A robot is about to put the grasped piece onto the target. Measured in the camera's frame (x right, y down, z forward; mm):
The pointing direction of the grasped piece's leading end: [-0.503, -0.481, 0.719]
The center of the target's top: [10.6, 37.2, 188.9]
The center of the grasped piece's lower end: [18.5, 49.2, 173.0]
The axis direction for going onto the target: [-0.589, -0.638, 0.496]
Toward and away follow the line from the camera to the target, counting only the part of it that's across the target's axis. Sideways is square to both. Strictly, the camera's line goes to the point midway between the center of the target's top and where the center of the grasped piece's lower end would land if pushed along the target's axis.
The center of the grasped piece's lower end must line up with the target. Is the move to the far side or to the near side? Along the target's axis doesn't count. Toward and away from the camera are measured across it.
far side

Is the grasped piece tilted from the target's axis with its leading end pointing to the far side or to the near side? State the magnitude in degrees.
far side, 16°

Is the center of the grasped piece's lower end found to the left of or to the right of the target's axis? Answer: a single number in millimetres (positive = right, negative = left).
-3.1
